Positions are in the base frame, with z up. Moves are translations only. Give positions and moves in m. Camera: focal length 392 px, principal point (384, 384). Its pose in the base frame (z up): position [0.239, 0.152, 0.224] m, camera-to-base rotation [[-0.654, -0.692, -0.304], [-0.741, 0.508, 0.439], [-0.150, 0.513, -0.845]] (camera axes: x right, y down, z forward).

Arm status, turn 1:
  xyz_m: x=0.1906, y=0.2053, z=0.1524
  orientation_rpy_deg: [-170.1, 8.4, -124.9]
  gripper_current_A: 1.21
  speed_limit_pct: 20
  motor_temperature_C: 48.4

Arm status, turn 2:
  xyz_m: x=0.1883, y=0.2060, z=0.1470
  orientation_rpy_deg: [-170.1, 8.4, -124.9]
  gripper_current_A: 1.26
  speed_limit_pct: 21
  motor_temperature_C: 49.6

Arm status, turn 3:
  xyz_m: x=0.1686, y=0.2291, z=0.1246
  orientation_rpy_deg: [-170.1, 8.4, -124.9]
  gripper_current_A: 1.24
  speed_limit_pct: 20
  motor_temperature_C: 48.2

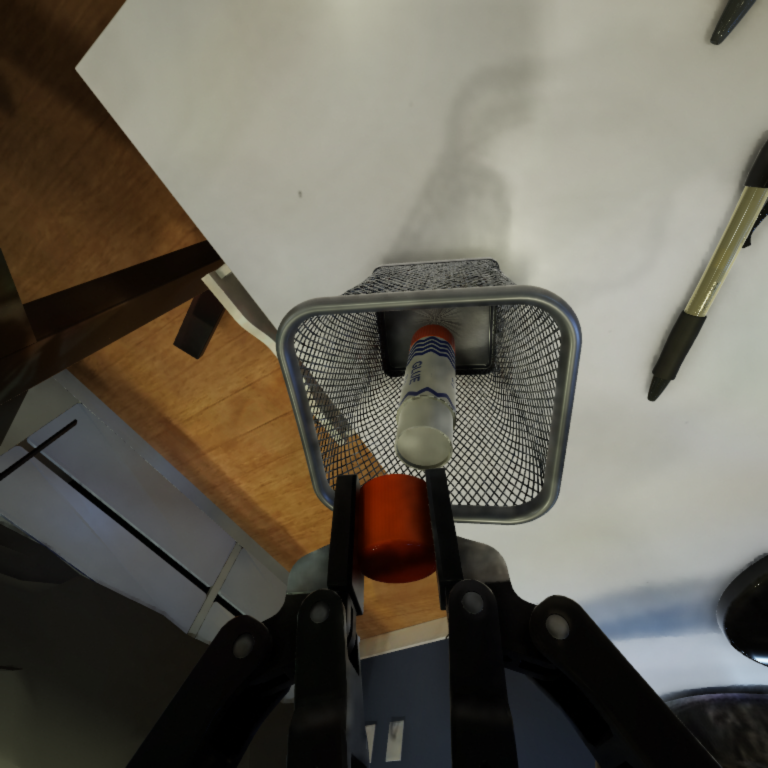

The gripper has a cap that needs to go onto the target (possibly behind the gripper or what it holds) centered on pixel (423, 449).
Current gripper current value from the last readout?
1.24 A
